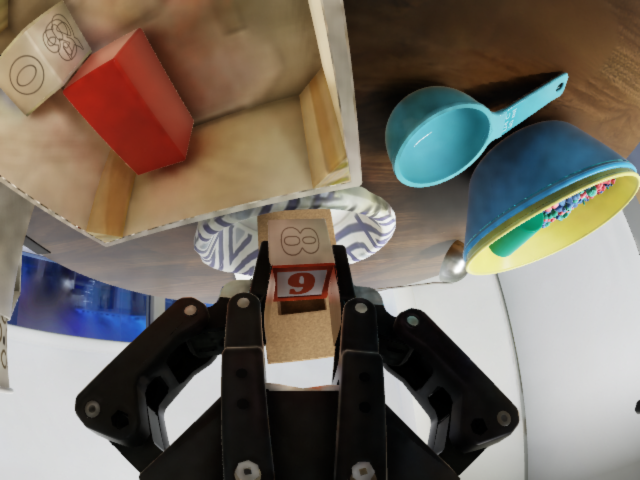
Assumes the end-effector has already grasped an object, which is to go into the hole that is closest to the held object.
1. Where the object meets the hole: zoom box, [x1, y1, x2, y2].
[240, 230, 370, 360]
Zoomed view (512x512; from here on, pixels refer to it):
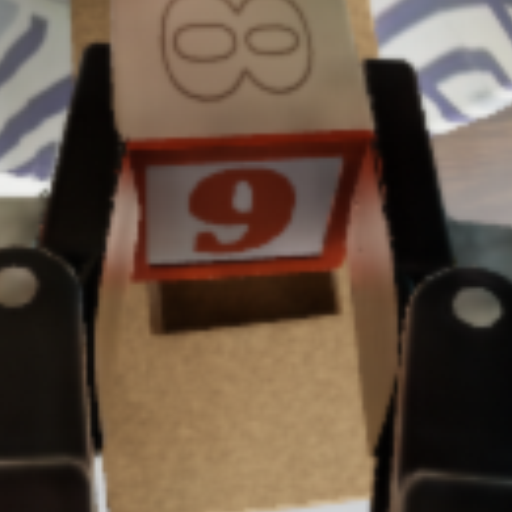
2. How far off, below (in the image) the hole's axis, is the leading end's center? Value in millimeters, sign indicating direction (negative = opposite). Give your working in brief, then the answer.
Leading end at [222, 183], hole at [235, 230]
Gap along the axis ≈ 25.8 mm
Pushed straight in, it lands at [234, 229]
Its miss has a component of 1.1 px up in the image
Scale that way ≈ 6.13 px/mm
Offset = 1.1 / 6.13 = 0.2 mm
Answer: -0.2
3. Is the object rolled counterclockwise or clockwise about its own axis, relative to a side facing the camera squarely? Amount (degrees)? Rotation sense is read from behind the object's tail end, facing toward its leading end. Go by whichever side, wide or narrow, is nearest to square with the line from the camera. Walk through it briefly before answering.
Across its leading end, its midline runs from [116, 188] to [326, 177]
Square to the camera, that would run from [117, 173] to [327, 193]
So it's rolled about 10° counterclockwise
Answer: 10° counterclockwise
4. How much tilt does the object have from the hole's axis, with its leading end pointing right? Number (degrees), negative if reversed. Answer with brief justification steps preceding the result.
Leading end at [222, 183]
20 mm back along its center line: [231, 90]
If it were straight, that would be at [209, 135]
The difference has a component of 19.0 px right
At about 8.32 px/mm, that's 19.0 / 8.32 = 2.3 mm
Its tail end leans asin(2.3 / 20) = 7° that way, so its leading end points left
Answer: -7
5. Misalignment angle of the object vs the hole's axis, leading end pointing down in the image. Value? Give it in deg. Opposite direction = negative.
18
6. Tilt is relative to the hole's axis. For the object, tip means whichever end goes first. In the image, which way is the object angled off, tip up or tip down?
Tip down
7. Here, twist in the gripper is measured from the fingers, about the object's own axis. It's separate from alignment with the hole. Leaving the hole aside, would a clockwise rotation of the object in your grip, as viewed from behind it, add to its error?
No
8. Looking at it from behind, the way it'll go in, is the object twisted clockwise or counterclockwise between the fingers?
counterclockwise
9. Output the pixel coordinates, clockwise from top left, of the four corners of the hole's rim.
[134, 150], [317, 128], [343, 313], [151, 336]
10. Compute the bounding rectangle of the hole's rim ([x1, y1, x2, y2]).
[134, 128, 343, 336]
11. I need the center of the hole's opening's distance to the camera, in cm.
17.4 cm
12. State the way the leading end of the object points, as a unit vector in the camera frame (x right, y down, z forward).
[-0.12, 0.67, 0.74]
